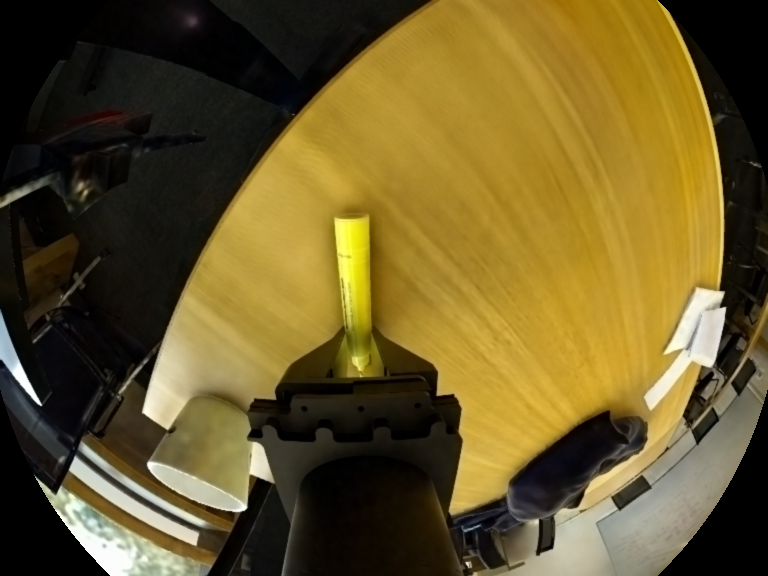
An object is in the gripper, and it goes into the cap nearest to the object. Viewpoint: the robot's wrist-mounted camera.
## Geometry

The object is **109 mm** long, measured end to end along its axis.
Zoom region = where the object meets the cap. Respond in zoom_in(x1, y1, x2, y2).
zoom_in(290, 300, 390, 400)
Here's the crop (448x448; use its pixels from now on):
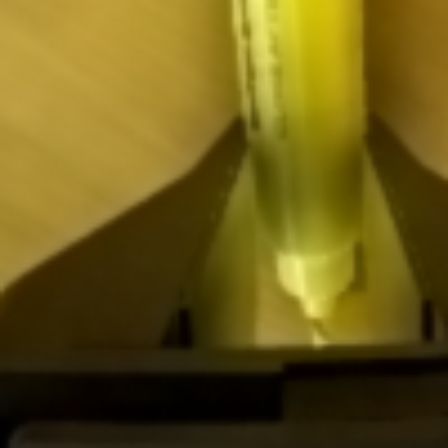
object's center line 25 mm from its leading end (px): x=310, y=194
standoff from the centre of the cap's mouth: 1 mm
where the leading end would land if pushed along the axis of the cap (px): x=320, y=318
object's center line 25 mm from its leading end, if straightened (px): x=309, y=196
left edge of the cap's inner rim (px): x=320, y=319
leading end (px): x=320, y=315
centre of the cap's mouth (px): x=360, y=316
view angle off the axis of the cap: 45 degrees
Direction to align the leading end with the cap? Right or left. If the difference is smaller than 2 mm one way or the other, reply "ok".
right
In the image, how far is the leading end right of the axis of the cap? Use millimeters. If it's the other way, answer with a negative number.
-6
